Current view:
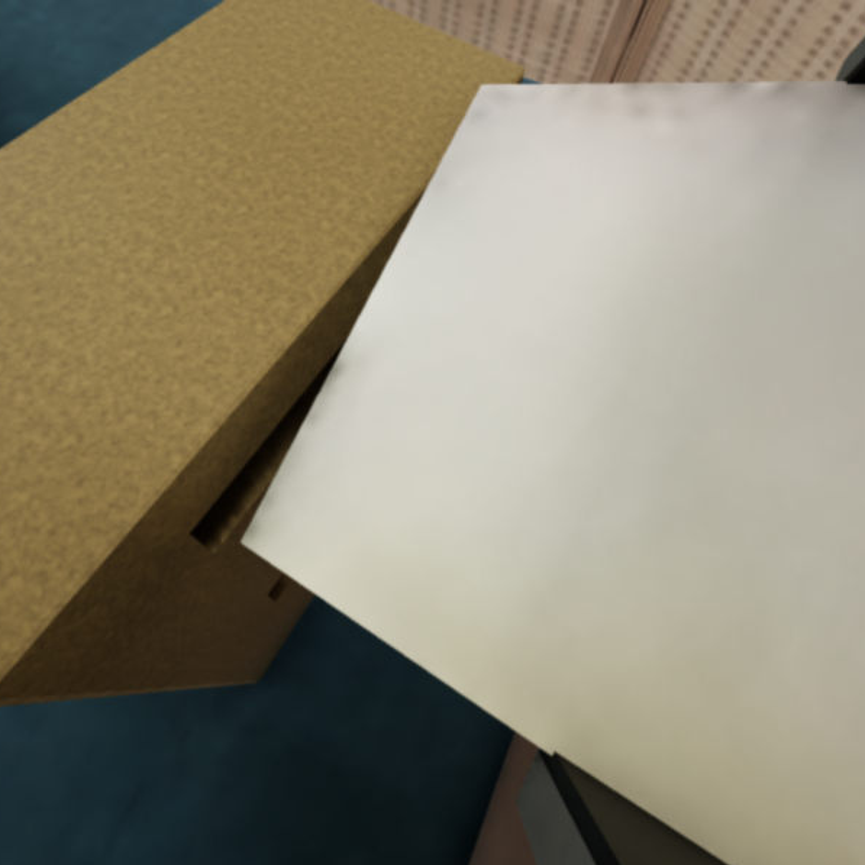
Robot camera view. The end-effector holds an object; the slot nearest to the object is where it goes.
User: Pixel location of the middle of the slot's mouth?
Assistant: (341, 368)
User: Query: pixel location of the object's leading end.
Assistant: (383, 322)
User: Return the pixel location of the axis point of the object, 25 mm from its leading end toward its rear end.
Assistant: (548, 369)
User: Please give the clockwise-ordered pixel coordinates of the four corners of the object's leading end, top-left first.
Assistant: (481, 83), (496, 149), (289, 553), (239, 543)
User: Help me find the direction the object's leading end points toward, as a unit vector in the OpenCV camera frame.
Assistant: [-0.82, -0.36, 0.45]
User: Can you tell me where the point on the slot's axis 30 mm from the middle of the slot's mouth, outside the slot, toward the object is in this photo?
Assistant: (492, 451)
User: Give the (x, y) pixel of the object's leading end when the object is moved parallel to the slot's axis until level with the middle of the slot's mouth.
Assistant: (340, 299)
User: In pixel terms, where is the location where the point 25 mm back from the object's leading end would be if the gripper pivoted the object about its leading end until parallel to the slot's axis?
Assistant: (539, 405)
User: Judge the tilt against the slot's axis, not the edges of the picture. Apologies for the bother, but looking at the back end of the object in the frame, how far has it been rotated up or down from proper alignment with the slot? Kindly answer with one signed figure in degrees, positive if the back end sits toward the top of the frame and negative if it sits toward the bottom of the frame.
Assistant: +9°
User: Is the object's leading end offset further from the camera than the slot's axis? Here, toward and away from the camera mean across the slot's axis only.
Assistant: no
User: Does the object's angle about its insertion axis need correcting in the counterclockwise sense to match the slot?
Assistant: No.
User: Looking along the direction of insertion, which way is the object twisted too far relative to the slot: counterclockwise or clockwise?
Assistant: counterclockwise
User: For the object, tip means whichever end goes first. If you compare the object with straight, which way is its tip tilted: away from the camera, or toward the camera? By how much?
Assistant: Away from the camera, 18 degrees
